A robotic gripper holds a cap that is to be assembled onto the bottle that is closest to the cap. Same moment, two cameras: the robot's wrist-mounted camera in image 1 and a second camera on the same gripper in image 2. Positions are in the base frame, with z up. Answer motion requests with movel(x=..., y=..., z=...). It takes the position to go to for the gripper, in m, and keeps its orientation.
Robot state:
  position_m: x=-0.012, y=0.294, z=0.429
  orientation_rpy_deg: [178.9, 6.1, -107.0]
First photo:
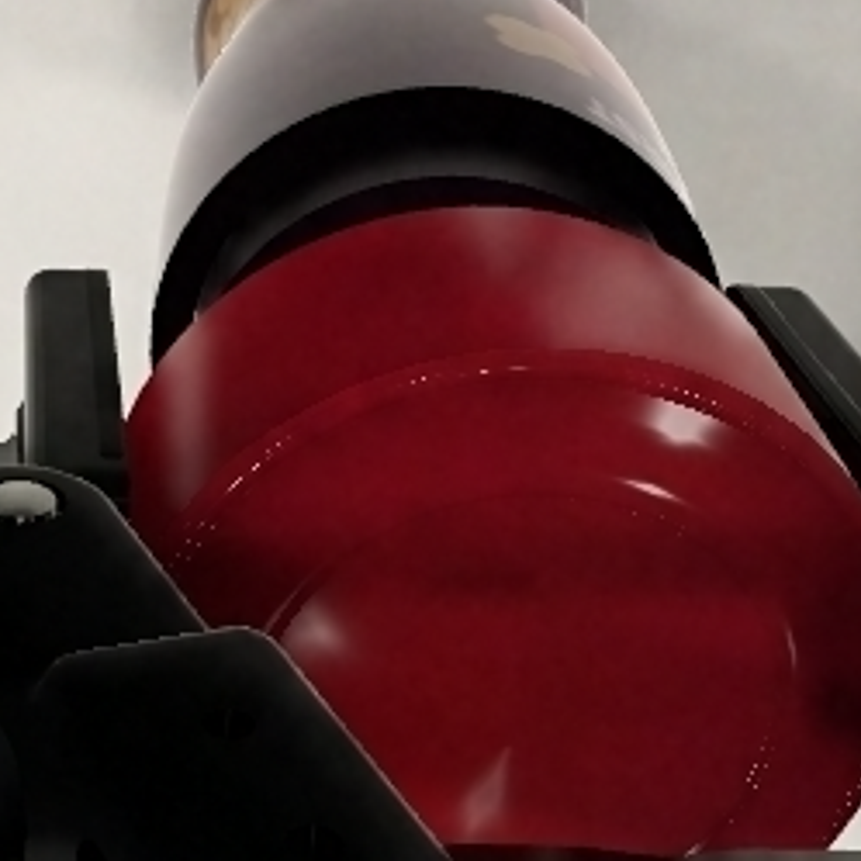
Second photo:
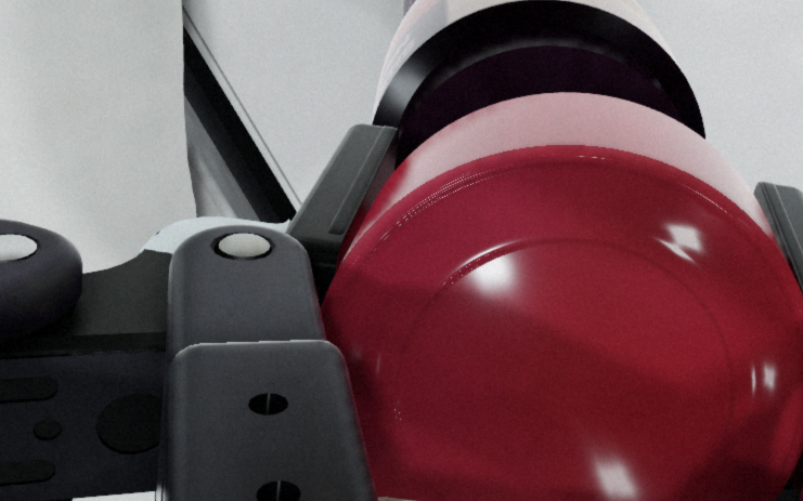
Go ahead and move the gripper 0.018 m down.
movel(x=-0.012, y=0.294, z=0.411)
